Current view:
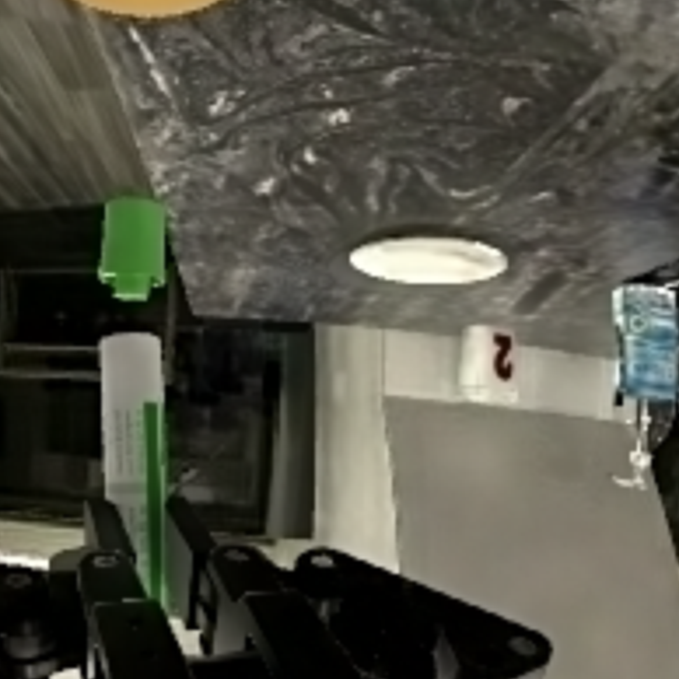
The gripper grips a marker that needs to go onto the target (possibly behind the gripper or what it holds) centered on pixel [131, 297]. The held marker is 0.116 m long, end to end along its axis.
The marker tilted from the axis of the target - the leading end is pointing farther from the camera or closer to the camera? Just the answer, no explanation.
farther
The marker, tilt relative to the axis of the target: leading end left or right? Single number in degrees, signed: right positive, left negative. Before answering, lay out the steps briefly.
Leading end at (129, 339)
50 mm back along its center line: (137, 519)
If it were straight, that would be at (118, 516)
The difference has a component of 18.5 px right
At about 3.58 px/mm, that's 18.5 / 3.58 = 5.2 mm
Its tail end leans asin(5.2 / 50) = 6° that way, so its leading end points left
=> -6
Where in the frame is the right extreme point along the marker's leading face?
(159, 338)
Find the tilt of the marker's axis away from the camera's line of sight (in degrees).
76 degrees
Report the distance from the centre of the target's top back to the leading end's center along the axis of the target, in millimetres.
11.8 mm
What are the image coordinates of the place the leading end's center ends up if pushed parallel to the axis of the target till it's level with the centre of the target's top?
(131, 298)
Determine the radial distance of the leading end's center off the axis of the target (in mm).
2.0 mm
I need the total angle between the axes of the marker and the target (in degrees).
9 degrees
